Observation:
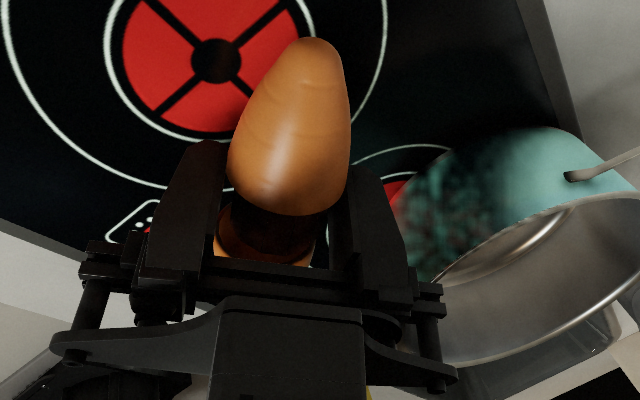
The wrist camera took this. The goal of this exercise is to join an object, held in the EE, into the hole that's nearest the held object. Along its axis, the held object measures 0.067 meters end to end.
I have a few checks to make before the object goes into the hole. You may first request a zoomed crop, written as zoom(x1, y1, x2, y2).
zoom(90, 0, 480, 390)
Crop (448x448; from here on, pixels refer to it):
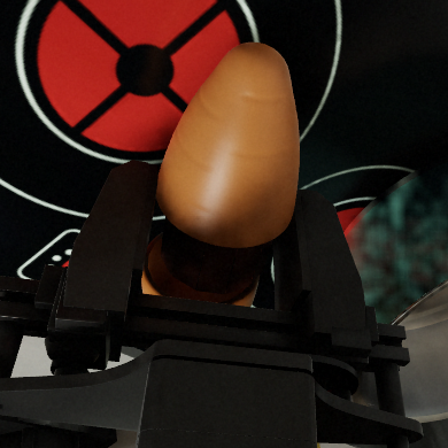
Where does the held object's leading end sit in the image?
(213, 253)
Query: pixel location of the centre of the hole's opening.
(201, 262)
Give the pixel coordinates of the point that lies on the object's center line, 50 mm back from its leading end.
(246, 112)
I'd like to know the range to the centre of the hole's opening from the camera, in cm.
16.8 cm
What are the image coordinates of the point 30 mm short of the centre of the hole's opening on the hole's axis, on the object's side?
(208, 189)
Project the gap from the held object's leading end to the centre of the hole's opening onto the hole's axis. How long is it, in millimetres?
7 mm
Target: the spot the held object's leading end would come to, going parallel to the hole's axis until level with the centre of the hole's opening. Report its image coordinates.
(211, 269)
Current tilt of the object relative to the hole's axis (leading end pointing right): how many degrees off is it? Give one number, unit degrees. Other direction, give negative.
-4.9
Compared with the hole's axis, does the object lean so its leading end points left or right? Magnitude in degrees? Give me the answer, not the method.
Left, 4.9°
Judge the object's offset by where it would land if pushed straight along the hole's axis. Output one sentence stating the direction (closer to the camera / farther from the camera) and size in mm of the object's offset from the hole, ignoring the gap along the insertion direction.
The object is 2 mm closer to the camera.
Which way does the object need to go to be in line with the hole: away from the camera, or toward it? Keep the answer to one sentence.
It needs to go away from the camera.
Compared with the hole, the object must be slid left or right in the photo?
Left
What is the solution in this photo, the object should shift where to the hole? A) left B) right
A
